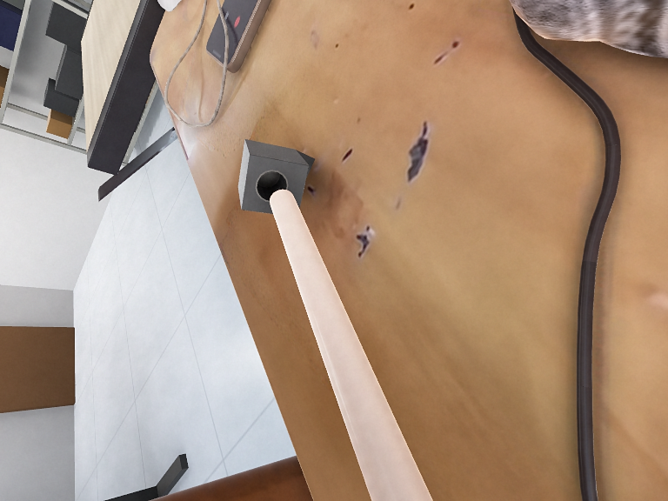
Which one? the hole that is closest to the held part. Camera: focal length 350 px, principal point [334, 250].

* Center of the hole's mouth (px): [272, 186]
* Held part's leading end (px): [281, 200]
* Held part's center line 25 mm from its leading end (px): [295, 231]
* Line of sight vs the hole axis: 18.5°
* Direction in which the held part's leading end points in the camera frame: [-0.32, -0.58, 0.75]
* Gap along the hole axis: 15.6 mm
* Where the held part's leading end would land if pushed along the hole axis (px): [276, 189]
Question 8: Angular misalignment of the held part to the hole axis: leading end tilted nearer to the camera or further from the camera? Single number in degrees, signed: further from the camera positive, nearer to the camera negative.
-9.4
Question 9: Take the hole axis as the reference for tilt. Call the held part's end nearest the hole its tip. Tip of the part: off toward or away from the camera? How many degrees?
Toward, 9.4°
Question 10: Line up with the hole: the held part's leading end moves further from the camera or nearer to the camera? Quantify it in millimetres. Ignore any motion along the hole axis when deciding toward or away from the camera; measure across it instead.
2.2 mm nearer
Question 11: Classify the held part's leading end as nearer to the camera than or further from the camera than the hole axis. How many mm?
2.2 mm further
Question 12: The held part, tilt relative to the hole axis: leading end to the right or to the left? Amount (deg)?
0.0°
